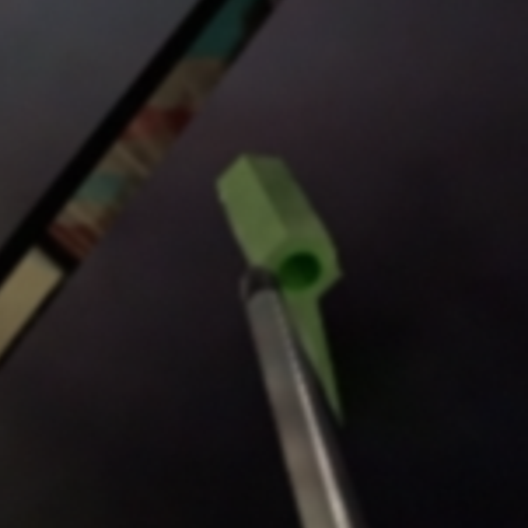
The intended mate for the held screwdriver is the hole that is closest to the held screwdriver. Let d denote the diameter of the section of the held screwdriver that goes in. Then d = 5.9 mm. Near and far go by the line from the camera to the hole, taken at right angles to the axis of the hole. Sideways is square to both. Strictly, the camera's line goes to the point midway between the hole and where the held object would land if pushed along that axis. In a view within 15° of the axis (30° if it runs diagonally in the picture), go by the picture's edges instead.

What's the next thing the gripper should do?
Swing the held screwdriver's tail end 3 deg right and 13 deg to the far side, pivoting on its leading end. Shift the held screwdriver 6.0 mm right and 5.8 mm to the far side. Then guide it straight in.
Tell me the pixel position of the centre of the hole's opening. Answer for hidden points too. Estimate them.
(299, 271)
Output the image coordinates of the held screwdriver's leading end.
(254, 267)
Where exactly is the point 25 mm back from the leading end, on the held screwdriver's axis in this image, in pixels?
(275, 334)
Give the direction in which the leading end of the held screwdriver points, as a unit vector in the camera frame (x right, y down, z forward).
[-0.05, -0.17, 0.98]
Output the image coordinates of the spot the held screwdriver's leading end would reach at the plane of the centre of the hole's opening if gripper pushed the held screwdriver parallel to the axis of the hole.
(252, 262)
